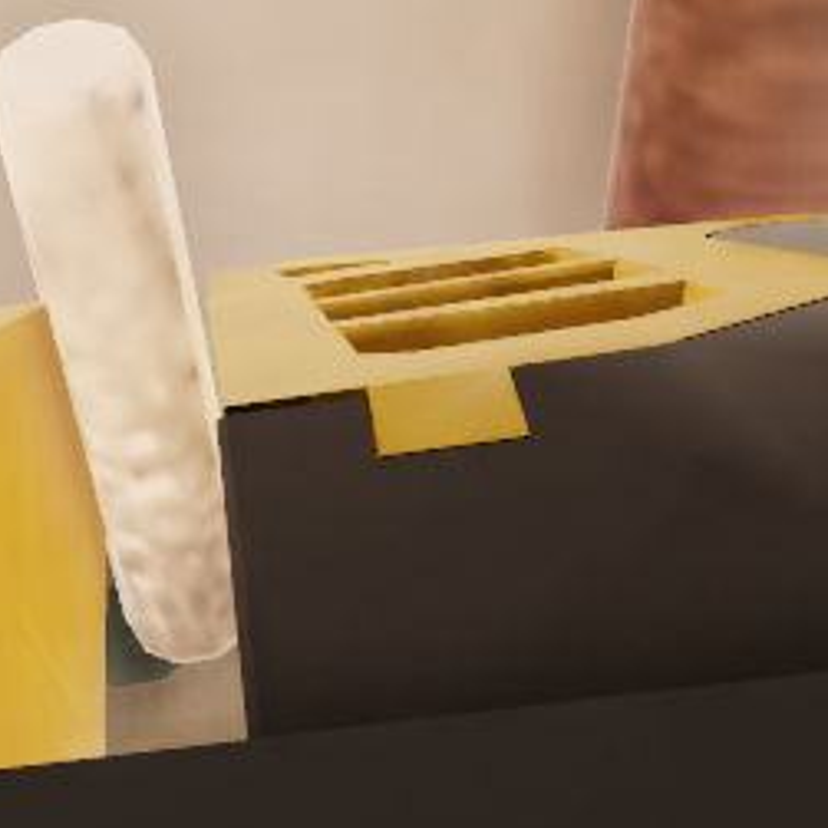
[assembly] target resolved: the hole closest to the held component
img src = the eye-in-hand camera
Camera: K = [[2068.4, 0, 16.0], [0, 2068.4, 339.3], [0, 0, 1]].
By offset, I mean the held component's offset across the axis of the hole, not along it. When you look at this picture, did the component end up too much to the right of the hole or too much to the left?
right
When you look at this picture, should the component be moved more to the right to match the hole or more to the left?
left
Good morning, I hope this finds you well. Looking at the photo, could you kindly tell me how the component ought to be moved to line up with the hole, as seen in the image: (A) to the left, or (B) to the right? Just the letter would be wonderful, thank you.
A
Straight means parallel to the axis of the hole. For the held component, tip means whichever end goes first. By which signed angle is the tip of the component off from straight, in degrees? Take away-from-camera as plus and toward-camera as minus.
+7°
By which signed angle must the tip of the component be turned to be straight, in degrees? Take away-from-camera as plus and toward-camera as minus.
-7°
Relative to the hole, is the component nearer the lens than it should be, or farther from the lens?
Nearer
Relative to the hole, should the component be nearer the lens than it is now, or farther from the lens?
Farther
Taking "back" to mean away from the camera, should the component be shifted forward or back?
back
